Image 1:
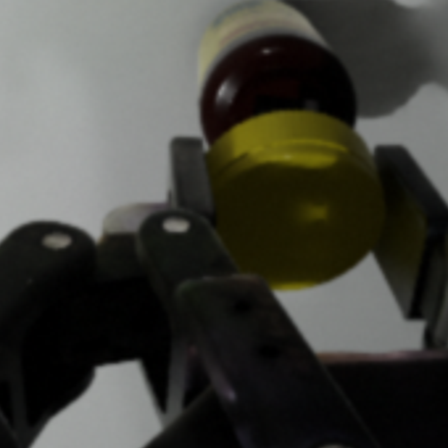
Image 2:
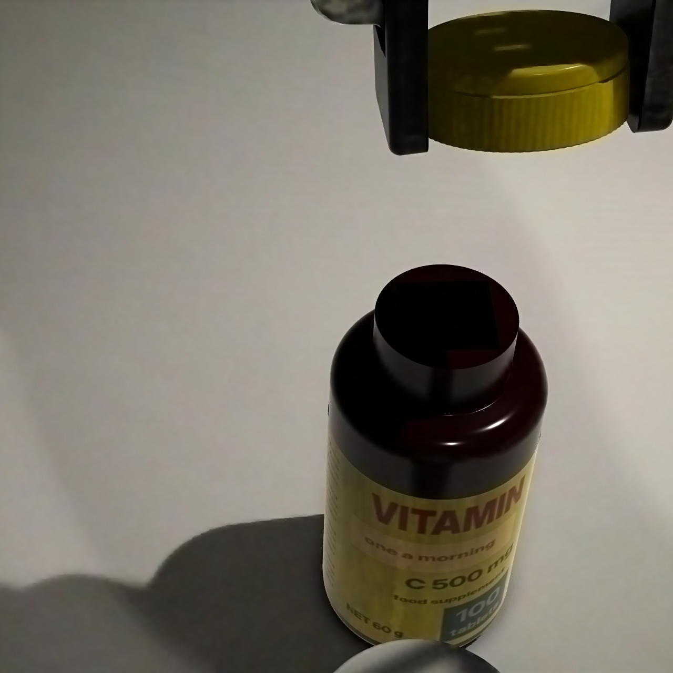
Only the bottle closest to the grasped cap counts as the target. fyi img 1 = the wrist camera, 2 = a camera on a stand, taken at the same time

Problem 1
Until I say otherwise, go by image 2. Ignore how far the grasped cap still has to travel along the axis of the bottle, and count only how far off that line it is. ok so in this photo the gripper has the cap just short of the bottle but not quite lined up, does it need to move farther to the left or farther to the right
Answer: farther to the left
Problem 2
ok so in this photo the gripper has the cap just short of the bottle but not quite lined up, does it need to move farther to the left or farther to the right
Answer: farther to the left
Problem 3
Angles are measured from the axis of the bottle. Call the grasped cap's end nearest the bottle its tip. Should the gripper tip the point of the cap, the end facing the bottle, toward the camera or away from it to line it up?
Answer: Away from it
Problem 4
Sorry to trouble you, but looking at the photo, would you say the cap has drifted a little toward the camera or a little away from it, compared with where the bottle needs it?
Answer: toward
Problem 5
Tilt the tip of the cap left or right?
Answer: Left
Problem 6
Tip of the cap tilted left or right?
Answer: Right
